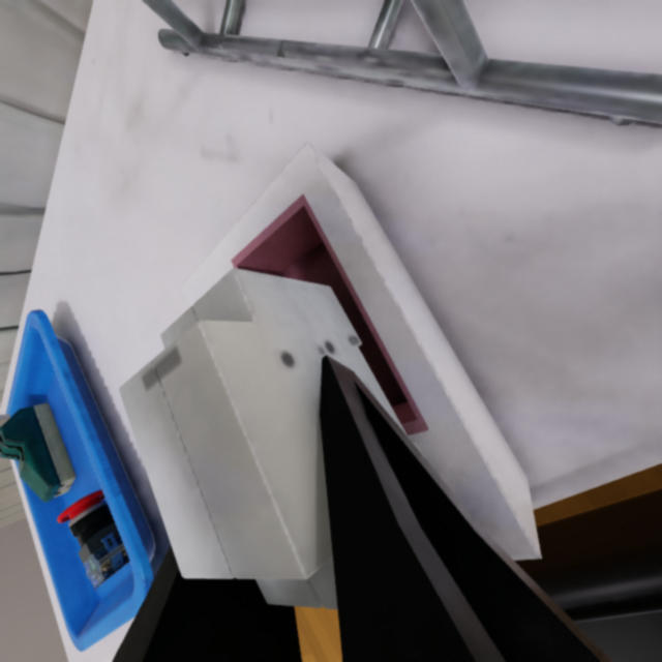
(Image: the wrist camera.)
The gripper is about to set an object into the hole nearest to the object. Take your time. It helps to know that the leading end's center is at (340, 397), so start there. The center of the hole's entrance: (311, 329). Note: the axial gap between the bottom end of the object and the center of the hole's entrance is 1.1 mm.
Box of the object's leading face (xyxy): [264, 279, 443, 510]
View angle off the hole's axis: 35°
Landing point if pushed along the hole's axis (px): (342, 396)
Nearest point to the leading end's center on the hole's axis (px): (309, 329)
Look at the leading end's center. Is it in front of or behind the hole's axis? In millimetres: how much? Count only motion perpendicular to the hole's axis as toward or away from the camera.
3.0 mm in front
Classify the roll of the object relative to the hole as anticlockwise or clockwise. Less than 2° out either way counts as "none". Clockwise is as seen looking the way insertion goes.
none
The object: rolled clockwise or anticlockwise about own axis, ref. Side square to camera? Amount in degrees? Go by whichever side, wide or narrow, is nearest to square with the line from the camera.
5° clockwise
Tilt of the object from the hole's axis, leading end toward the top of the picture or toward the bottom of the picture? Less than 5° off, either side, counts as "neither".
neither
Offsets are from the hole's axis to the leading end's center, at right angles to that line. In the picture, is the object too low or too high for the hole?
It's too low in the picture.
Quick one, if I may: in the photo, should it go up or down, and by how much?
Up, 24.4 mm
